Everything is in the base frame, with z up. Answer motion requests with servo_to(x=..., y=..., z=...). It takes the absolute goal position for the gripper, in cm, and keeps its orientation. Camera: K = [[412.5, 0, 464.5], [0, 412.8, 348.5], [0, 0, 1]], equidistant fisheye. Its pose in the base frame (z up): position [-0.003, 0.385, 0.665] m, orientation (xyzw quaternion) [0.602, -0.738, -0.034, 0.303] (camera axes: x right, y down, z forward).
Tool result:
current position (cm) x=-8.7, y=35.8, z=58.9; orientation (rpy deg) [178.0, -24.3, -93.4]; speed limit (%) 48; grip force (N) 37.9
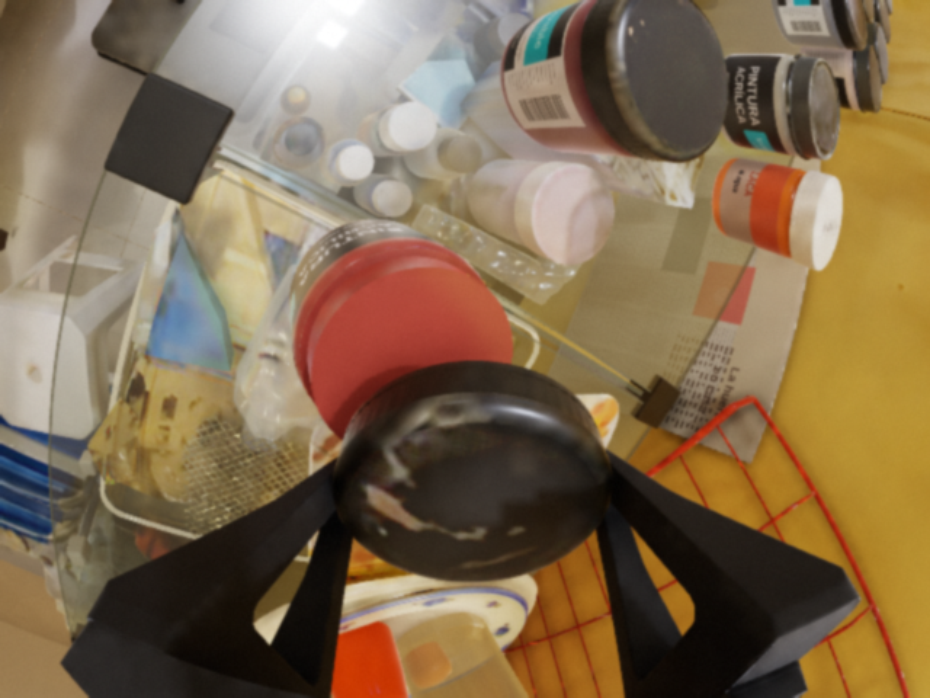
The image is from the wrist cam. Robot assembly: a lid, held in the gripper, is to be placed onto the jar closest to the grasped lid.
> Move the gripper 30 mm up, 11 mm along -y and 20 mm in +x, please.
servo_to(x=-6.7, y=34.7, z=61.9)
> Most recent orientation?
[178.0, -24.3, -93.4]
